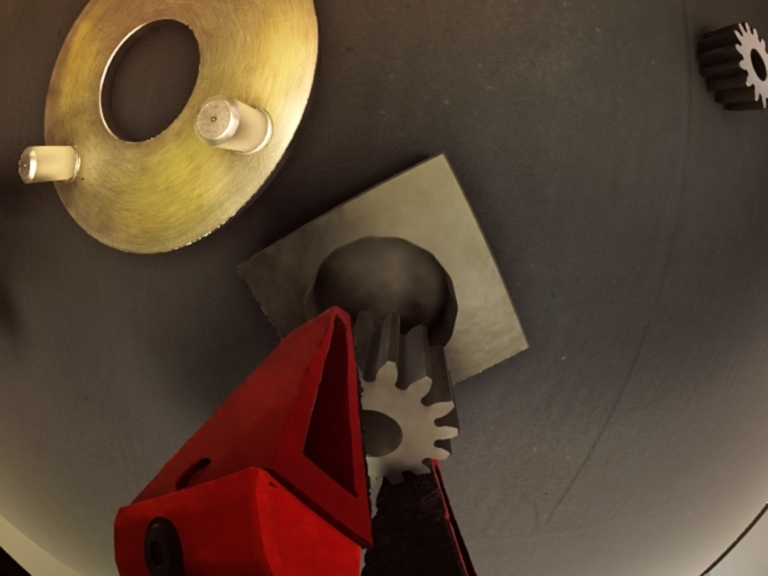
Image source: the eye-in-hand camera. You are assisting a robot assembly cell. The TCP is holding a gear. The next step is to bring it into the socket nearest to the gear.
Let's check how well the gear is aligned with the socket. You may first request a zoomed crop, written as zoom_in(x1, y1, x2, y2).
zoom_in(240, 120, 580, 460)
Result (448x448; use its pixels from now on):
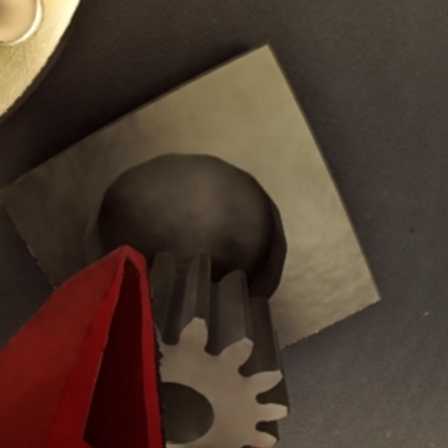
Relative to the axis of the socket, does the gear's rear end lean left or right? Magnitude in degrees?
3° left
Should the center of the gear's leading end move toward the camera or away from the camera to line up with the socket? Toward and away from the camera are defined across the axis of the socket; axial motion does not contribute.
Toward
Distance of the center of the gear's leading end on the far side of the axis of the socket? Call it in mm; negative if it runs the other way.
17
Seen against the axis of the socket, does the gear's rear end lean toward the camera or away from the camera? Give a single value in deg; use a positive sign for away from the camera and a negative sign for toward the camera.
3
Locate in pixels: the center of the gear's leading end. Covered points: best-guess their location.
(180, 335)
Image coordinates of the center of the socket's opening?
(185, 254)
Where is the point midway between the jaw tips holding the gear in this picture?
(187, 348)
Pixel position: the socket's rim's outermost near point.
(189, 152)
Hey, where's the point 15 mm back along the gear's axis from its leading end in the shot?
(174, 377)
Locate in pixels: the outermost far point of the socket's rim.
(181, 342)
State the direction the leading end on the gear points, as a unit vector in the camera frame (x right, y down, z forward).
[0.06, -0.34, 0.94]
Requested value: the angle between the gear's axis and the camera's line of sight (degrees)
35
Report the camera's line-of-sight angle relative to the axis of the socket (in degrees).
22
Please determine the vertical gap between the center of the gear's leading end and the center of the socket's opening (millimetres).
5
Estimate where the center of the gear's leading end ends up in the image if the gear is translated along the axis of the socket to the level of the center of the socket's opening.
(181, 323)
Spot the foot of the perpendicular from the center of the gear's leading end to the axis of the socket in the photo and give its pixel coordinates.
(184, 264)
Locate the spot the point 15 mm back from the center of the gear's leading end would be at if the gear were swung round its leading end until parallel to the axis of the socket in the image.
(178, 375)
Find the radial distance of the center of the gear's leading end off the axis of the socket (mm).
17
